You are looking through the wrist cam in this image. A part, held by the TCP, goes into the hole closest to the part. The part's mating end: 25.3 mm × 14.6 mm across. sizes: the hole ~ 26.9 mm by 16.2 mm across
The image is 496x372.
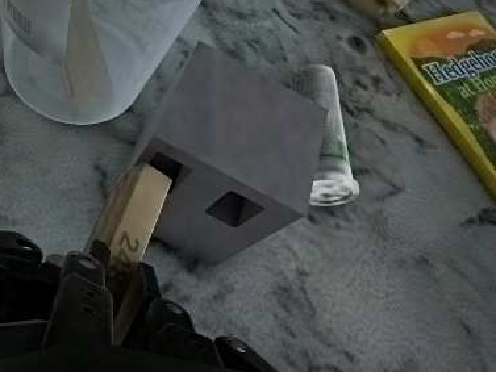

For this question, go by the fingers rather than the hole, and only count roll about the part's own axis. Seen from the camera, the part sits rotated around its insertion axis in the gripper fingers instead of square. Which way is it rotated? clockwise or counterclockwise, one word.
clockwise
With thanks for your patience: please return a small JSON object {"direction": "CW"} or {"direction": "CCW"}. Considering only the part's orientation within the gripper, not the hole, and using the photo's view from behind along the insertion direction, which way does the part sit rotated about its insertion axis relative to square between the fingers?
{"direction": "CW"}
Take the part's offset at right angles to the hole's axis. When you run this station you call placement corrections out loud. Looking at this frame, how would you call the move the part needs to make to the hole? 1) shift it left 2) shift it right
2
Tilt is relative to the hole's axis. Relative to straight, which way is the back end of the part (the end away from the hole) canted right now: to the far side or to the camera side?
Far side
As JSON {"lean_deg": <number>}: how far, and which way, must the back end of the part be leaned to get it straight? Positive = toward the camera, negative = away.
{"lean_deg": 6}
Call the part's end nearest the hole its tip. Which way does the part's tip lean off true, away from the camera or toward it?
Toward
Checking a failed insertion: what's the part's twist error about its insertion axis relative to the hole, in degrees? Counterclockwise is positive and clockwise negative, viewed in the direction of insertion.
-15°
